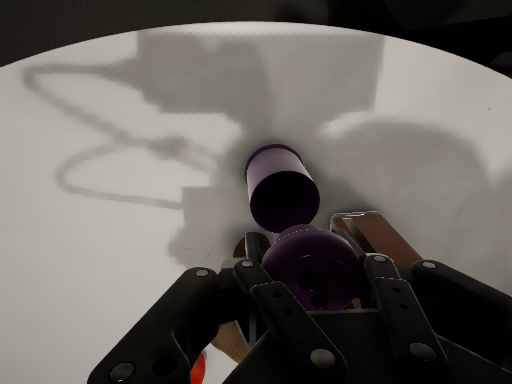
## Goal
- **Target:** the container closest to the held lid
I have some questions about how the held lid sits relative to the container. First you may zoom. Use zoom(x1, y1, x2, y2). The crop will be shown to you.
zoom(170, 100, 380, 310)
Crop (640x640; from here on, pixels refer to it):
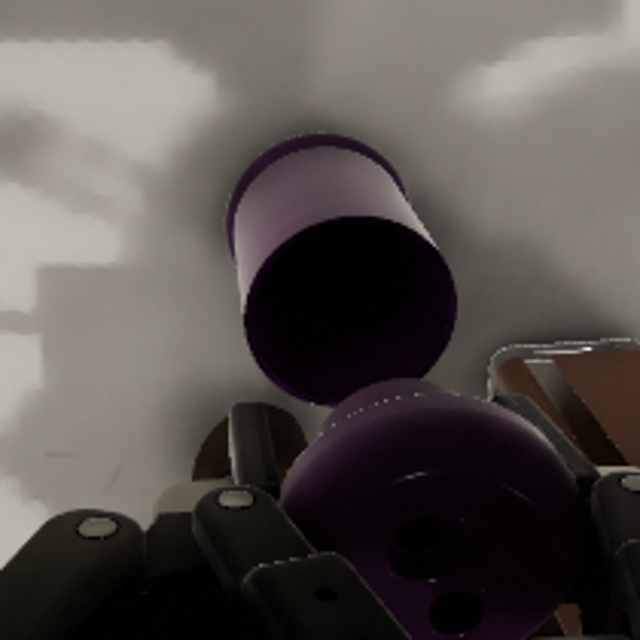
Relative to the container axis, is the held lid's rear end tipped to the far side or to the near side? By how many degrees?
1° to the near side
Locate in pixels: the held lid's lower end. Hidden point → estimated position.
[398, 452]
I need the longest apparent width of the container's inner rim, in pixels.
200
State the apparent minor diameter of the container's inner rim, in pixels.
174
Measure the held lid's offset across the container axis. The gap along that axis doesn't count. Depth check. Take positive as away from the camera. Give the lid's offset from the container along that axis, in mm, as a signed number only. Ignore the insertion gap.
+10
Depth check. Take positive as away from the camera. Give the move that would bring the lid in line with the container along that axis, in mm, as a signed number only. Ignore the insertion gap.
-10
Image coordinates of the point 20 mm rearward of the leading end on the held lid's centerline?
[424, 530]
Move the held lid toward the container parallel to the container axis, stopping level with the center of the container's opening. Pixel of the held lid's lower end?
[365, 358]
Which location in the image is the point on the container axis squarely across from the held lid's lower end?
[383, 405]
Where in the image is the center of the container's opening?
[351, 316]
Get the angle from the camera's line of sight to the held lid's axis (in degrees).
37
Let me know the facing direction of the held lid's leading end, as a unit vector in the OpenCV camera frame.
[-0.05, -0.41, 0.91]
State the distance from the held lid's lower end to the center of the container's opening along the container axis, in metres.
0.033
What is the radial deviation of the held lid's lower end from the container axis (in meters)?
0.010
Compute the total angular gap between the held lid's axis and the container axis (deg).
1
